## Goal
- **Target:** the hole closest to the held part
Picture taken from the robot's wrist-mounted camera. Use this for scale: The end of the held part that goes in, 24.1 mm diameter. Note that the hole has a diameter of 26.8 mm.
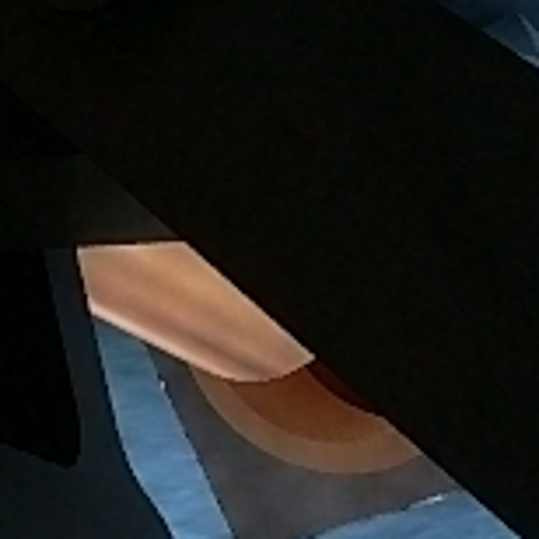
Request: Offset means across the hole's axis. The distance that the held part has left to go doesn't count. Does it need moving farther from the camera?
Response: No.
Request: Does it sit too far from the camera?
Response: Yes.
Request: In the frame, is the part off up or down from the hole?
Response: up
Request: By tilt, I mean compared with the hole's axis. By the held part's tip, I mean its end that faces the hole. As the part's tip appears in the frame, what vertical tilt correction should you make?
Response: Tip tilted up
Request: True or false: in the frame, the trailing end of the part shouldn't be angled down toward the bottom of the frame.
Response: False
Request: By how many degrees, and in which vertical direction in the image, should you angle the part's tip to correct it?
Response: 16° up
